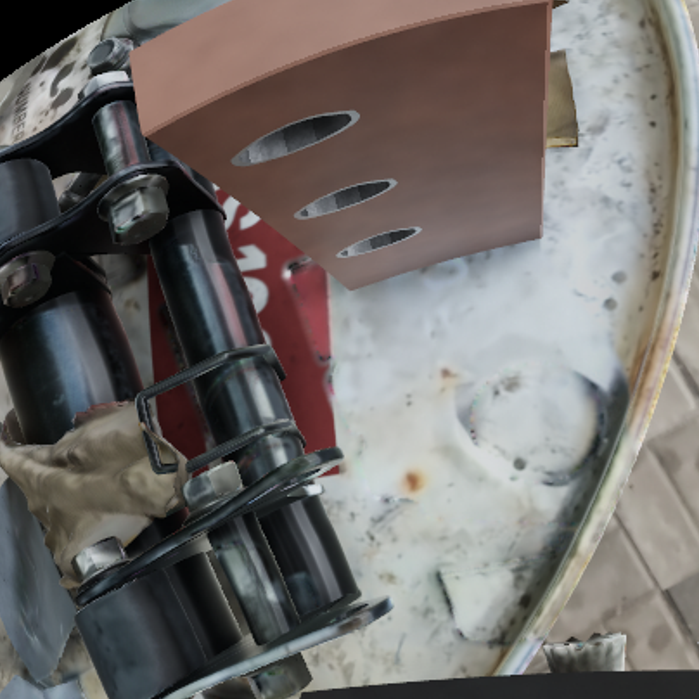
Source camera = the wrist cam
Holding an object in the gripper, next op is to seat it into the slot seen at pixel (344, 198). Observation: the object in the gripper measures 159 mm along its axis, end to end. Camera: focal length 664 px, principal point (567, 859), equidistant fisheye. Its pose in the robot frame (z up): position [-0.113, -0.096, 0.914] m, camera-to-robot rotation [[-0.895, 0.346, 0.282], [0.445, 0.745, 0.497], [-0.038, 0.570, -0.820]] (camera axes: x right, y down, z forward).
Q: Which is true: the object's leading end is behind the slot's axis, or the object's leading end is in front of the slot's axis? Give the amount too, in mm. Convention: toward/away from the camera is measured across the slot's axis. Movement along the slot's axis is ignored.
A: in front, 11.3 mm
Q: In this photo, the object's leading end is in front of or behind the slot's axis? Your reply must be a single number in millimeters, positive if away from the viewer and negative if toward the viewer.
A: -11.3
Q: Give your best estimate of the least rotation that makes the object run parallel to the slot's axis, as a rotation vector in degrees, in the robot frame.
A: [2, 0, 10]
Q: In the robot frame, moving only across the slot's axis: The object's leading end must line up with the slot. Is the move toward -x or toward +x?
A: +x
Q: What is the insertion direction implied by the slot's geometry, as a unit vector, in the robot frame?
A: [-0.23, -0.97, 0.00]
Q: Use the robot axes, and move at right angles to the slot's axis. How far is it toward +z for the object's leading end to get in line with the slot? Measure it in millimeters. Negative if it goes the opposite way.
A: -7.6
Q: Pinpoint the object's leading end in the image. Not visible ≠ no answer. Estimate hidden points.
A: (584, 635)
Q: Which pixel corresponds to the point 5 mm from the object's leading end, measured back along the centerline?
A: (585, 659)
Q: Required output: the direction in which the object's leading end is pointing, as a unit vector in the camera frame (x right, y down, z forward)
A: [-0.06, -0.80, -0.60]
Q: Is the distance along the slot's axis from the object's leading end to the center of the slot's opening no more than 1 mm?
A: no
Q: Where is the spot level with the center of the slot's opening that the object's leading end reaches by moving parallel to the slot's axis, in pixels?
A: (455, 144)
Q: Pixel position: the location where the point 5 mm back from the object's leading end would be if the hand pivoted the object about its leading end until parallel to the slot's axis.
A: (590, 659)
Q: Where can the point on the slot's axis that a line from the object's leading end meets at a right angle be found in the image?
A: (474, 650)
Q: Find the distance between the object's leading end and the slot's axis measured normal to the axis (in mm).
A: 25.0 mm
